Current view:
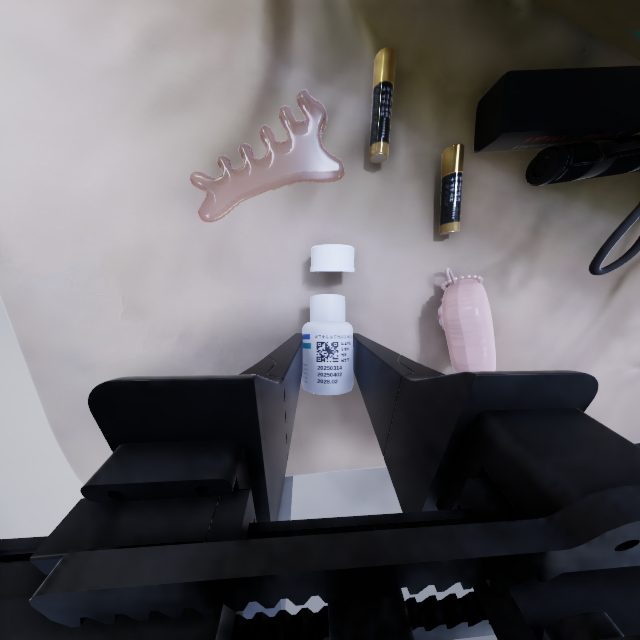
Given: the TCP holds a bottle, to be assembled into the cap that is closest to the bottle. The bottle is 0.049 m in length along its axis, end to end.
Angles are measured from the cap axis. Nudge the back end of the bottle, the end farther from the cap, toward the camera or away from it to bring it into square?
Away from it
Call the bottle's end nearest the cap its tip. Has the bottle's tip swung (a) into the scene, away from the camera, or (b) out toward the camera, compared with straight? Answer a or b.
a
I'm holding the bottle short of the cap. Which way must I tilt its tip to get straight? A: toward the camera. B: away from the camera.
A
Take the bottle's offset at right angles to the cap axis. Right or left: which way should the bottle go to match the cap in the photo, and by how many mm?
Right, 2.2 mm
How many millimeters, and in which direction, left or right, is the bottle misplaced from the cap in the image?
2.2 mm, left
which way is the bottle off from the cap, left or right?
left
